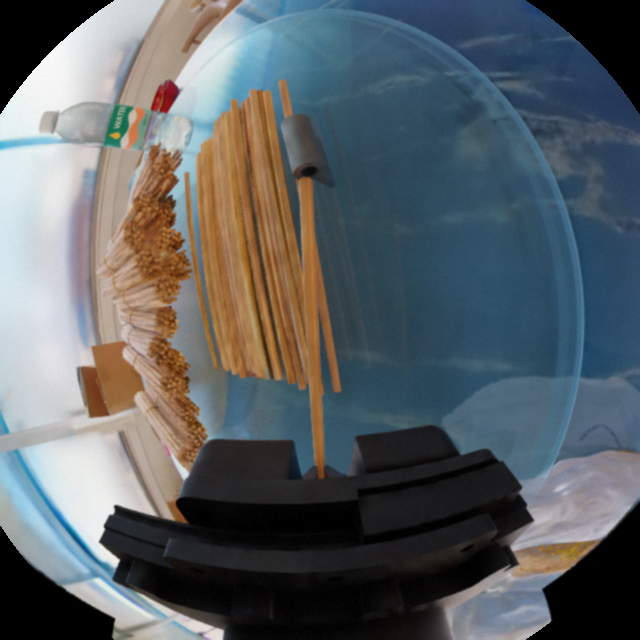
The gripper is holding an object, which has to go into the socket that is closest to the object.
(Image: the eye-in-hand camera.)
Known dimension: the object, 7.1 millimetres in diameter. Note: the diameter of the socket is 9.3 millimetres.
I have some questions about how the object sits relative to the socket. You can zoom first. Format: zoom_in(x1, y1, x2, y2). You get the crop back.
zoom_in(270, 140, 370, 240)
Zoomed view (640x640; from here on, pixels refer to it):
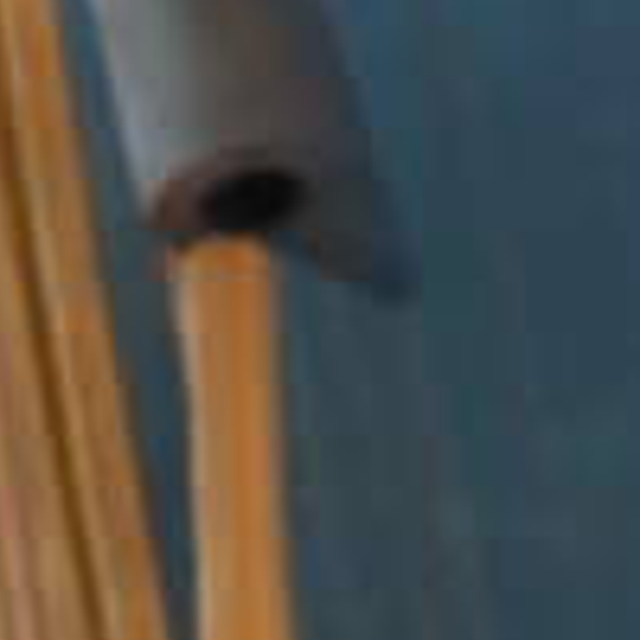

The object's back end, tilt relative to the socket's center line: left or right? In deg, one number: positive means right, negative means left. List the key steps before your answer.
Leading end at (228, 253)
30 mm back along its center line: (241, 580)
If it were straight, that would be at (307, 559)
The difference has a component of 70.0 px left
At about 12.42 px/mm, that's 70.0 / 12.42 = 5.6 mm
Its back end leans asin(5.6 / 30) = 11° that way, so its leading end points right
Final answer: -11

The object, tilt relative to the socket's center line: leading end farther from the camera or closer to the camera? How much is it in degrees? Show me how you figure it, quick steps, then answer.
If it were straight, the object would be seen about 58° from end-on
It's seen about 64° from end-on
Its back end leans 64 - 58 = 6° farther from the camera, so its leading end points closer to the camera
Final answer: 6° closer

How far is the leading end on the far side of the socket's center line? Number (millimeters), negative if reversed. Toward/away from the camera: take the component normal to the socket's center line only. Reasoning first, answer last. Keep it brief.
Leading end at (228, 253), socket at (251, 202)
Gap along the axis ≈ 3.4 mm
Pushed straight in, it lands at (220, 222)
Its miss has a component of 12.2 px farther from the camera
Scale that way ≈ 6.12 px/mm
Offset = 12.2 / 6.12 = 2.0 mm
Final answer: 2.0
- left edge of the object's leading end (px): (186, 257)
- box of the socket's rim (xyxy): [197, 169, 305, 233]
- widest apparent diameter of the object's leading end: 83 px
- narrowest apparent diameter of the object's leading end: 35 px
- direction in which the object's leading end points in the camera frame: [-0.05, -1.00, -0.08]
